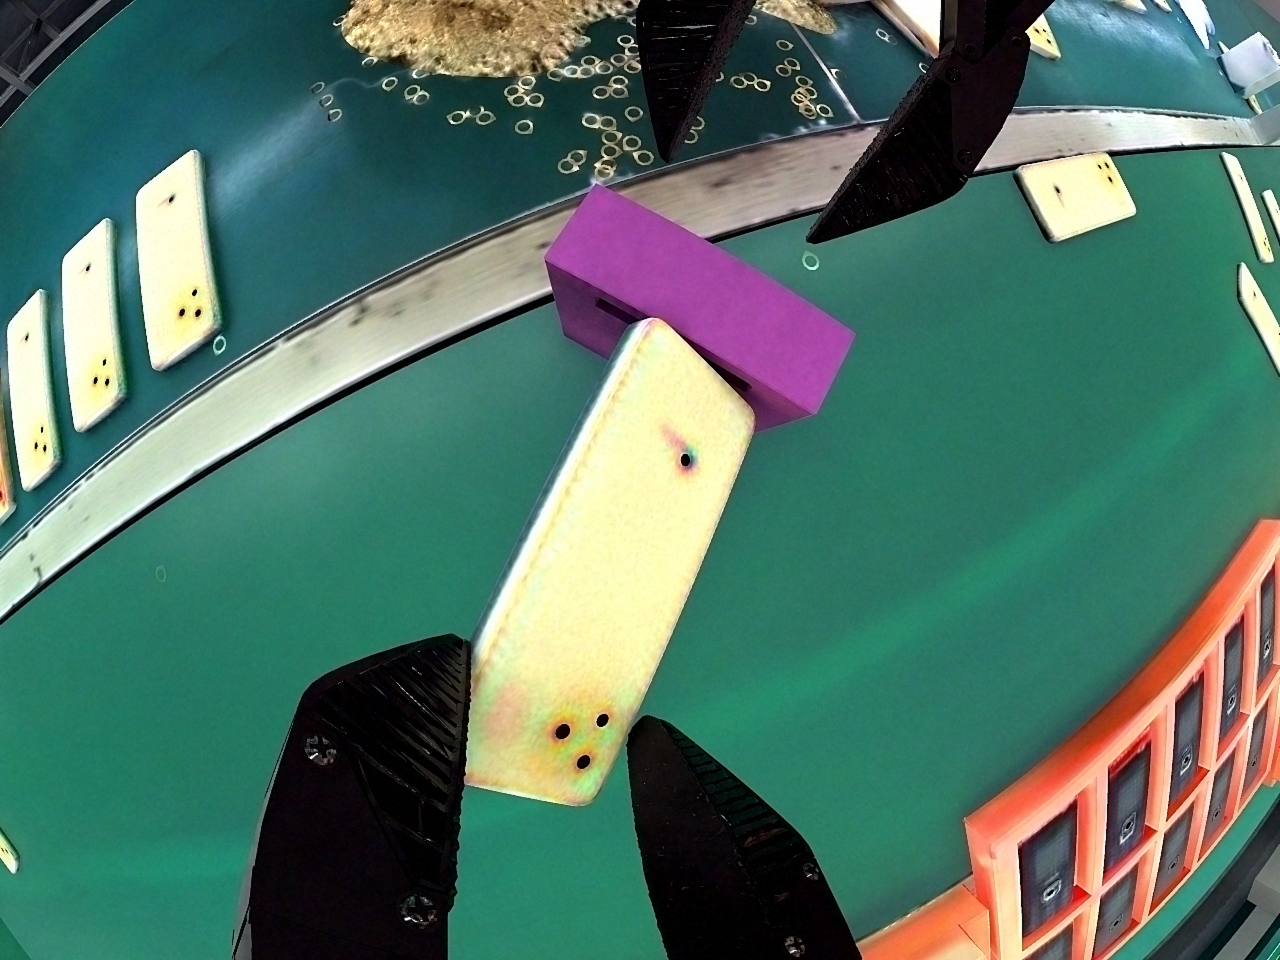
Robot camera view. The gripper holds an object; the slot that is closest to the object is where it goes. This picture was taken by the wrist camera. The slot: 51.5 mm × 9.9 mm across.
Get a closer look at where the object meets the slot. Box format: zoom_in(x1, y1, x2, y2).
zoom_in(290, 180, 1070, 960)
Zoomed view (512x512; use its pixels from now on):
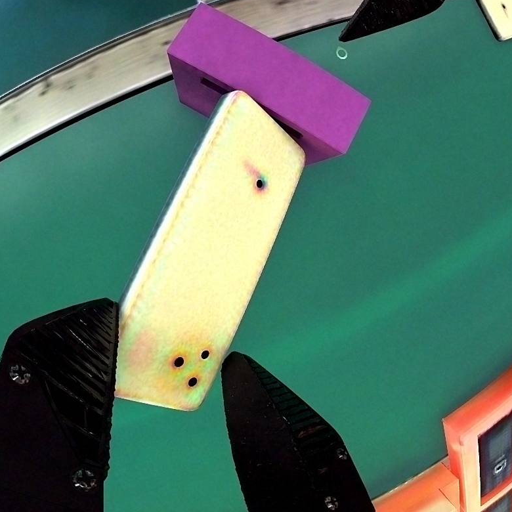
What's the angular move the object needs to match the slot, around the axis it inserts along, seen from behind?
32 degrees counterclockwise
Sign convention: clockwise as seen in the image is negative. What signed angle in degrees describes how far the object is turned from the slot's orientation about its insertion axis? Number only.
-32
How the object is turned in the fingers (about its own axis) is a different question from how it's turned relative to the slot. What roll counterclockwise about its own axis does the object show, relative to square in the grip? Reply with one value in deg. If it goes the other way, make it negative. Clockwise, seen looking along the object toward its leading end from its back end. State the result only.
-14
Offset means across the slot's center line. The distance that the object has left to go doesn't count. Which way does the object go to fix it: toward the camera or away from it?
Away from the camera, 4 mm.
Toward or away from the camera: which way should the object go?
Away from the camera
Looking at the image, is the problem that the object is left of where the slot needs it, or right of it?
It's right of it.
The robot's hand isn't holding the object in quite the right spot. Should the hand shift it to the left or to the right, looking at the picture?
It should shift it to the left.
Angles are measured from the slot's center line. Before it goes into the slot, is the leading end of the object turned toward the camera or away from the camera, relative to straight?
away
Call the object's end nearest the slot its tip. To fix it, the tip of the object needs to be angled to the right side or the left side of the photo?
It needs to be angled to the right side.
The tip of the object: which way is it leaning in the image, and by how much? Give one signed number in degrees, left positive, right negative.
4°
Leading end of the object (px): (271, 122)
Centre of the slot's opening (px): (251, 107)
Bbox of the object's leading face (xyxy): [229, 86, 307, 152]
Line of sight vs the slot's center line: 74 degrees
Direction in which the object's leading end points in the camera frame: [0.40, -0.87, 0.28]
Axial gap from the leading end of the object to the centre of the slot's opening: 3 mm
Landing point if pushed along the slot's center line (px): (274, 117)
